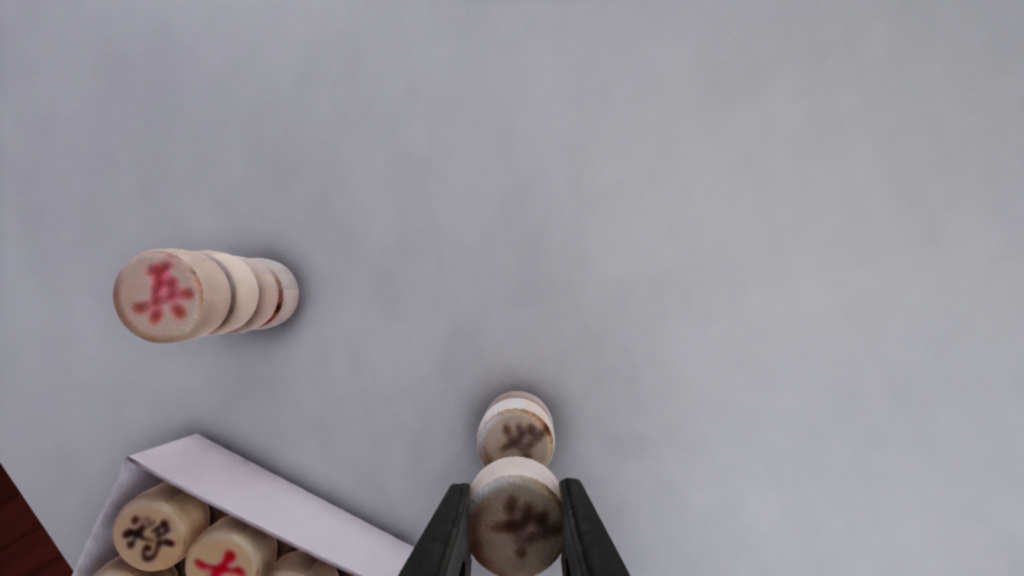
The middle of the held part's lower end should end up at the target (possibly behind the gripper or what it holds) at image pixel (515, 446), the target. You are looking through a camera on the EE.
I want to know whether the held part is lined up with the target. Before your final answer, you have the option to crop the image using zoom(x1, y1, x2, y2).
zoom(450, 366, 660, 576)
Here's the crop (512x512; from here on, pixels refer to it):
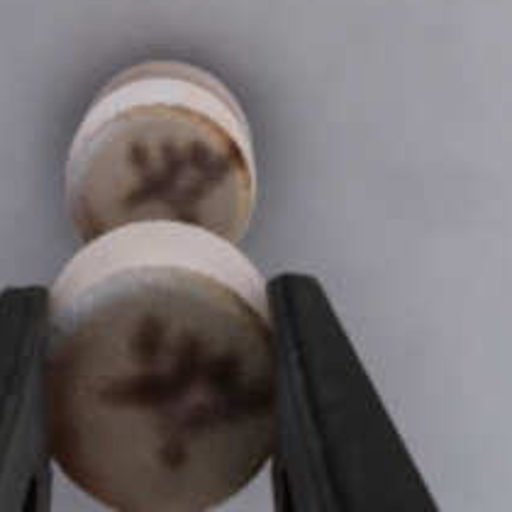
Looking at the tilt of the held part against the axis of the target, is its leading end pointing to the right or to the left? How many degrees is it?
right, 0.1°
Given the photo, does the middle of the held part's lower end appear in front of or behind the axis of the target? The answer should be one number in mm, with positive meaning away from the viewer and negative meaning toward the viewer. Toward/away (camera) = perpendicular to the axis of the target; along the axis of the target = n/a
4.5
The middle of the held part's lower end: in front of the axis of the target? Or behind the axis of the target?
behind
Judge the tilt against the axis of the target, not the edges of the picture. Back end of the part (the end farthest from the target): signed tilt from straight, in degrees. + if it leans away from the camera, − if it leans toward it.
-3.1°
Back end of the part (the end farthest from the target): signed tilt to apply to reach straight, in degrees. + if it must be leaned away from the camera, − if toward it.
3.1°
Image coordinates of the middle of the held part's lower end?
[160, 332]
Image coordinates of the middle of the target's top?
[160, 195]
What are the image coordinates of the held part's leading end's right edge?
[278, 334]
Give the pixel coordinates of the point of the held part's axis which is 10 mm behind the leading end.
[159, 395]
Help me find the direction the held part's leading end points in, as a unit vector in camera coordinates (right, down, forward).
[0.02, 0.01, 1.00]
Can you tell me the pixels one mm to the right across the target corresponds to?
7.3
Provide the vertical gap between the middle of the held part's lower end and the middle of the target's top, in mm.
21.2 mm
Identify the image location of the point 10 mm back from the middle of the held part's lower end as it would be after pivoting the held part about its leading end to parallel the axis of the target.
[160, 401]
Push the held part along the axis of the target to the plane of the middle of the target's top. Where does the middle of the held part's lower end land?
[161, 227]
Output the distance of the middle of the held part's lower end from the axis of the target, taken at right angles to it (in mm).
4.5 mm
